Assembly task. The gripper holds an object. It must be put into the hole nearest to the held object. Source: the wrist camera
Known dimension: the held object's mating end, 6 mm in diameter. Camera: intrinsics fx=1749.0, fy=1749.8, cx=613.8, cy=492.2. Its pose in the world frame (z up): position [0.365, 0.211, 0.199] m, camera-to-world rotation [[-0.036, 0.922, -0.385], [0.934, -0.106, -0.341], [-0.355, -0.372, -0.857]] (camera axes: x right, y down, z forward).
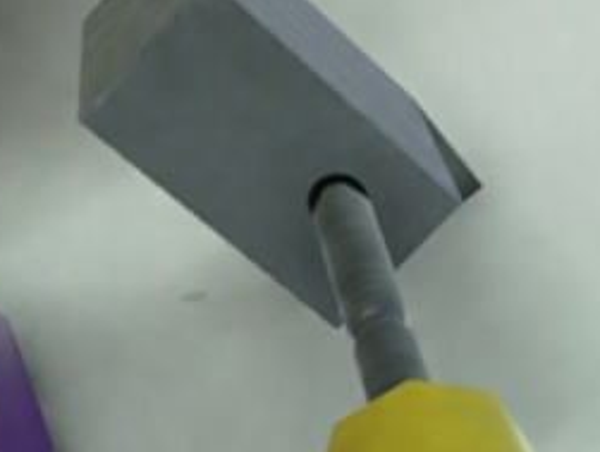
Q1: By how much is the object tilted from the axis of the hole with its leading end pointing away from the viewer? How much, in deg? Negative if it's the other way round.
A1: -8
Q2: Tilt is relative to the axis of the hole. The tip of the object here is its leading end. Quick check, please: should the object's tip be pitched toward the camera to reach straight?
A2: No
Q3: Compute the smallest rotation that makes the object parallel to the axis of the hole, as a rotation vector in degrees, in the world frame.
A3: [3, -7, 2]
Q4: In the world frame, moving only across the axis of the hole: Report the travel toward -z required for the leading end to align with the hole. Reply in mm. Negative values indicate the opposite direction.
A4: 6
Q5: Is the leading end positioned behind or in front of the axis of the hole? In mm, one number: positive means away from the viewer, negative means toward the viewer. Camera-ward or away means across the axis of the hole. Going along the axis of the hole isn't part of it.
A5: -8
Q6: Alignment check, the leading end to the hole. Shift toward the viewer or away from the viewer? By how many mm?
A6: 8 mm away
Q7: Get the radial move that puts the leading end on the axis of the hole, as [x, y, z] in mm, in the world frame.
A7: [4.1, -0.7, -6.3]
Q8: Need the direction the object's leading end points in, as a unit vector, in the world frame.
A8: [-0.83, -0.44, -0.33]
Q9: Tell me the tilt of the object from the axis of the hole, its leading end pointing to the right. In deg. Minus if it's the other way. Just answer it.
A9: 0
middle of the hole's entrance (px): (337, 202)
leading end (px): (337, 196)
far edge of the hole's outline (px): (346, 229)
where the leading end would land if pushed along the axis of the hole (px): (319, 141)
